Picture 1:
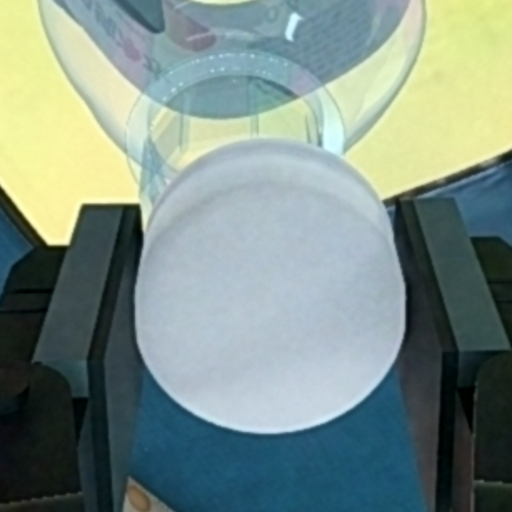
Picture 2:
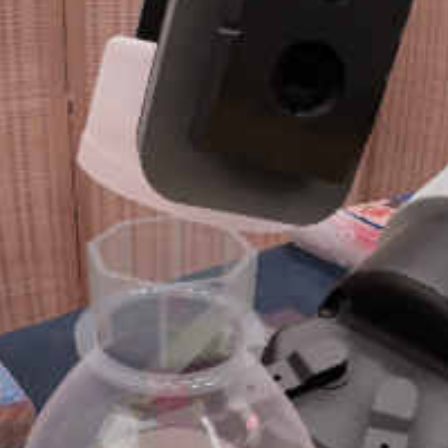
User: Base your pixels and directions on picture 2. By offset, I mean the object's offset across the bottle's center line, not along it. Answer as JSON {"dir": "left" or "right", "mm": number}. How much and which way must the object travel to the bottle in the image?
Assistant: {"dir": "left", "mm": 2.6}
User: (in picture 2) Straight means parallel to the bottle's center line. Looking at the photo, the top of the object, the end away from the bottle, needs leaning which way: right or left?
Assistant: left
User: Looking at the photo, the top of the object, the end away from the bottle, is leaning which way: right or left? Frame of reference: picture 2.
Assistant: right
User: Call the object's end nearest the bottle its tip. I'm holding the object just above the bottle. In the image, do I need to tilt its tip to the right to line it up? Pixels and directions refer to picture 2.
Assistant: Yes
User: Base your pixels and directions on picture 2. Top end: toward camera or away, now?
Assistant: away
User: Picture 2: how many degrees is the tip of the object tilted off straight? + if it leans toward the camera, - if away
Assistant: +2°
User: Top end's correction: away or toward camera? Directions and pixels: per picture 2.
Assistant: toward
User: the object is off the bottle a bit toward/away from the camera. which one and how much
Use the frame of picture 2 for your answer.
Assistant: toward, 3.7 mm
